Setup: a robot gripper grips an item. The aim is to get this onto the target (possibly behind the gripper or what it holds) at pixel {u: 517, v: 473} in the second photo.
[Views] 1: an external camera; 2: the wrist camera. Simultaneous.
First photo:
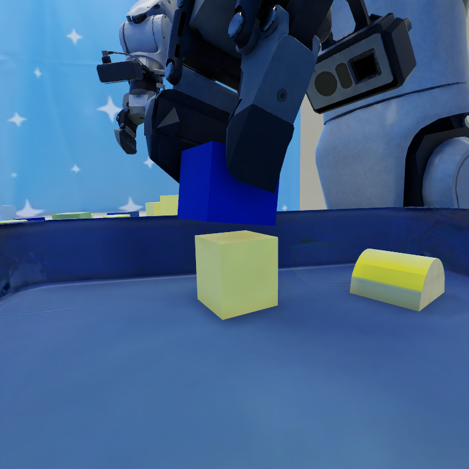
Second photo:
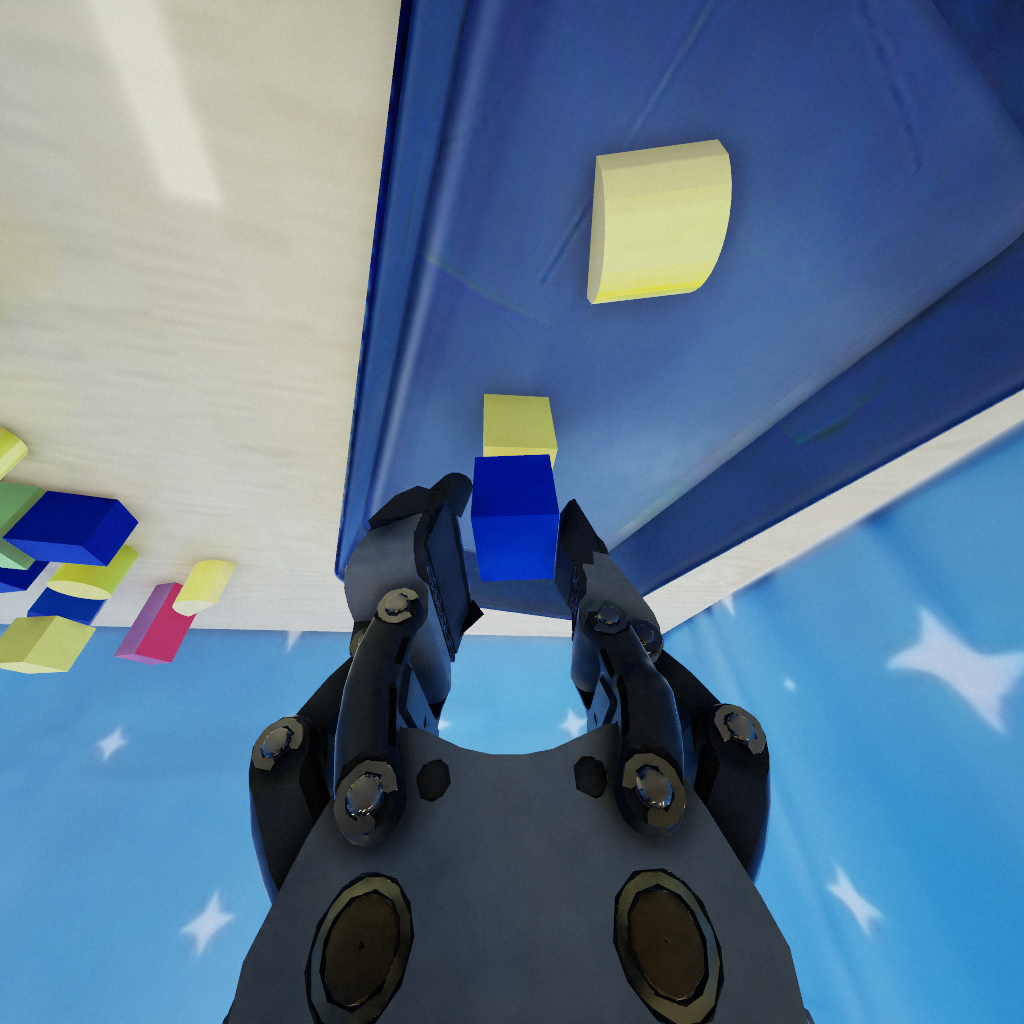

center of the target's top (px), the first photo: [234, 236]
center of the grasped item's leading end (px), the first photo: [226, 221]
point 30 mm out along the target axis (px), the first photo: [232, 168]
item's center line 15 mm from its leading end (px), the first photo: [228, 188]
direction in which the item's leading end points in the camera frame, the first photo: [-0.08, 0.99, 0.06]
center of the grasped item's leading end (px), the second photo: [513, 491]
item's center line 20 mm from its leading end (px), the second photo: [515, 529]
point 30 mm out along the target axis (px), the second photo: [522, 536]
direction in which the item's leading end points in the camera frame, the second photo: [-0.03, -0.72, 0.69]
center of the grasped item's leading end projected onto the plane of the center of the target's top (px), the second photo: [512, 478]
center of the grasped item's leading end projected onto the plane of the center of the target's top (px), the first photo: [226, 236]

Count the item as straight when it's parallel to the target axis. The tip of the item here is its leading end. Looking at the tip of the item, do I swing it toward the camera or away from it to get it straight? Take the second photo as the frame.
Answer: Toward

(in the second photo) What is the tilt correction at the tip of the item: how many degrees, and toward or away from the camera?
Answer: 8° toward the camera

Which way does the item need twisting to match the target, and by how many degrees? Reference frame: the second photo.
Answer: Clockwise, 6°

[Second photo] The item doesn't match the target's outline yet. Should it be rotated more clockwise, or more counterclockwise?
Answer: It should be rotated more clockwise.

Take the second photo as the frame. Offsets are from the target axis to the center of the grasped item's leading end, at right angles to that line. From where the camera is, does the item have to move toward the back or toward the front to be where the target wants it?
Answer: front

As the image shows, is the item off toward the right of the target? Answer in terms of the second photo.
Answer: No

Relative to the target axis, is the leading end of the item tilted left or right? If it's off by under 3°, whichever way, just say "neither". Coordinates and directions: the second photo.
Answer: neither

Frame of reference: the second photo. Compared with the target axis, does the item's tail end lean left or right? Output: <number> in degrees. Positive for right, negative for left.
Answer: 0

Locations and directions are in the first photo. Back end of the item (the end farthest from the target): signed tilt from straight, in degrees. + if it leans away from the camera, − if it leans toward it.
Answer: 5°

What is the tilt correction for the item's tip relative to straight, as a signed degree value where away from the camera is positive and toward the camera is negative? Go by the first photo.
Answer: +5°

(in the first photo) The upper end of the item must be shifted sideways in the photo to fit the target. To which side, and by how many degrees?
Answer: Left, 6°
